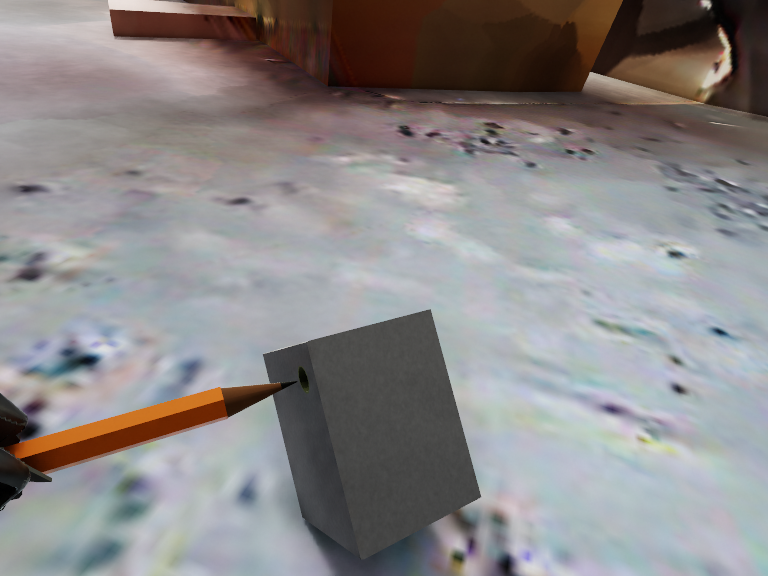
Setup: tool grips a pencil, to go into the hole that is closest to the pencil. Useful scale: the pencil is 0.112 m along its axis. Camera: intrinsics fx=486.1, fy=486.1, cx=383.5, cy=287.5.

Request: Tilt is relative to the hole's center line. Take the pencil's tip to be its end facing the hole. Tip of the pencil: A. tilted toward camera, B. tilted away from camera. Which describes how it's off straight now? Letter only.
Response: A
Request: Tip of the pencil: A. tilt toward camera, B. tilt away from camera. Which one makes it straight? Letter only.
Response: B
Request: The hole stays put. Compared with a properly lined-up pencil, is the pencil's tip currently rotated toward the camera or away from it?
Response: The tip is rotated 7° toward the camera.
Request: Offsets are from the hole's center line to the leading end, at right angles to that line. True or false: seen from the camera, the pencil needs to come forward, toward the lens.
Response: True
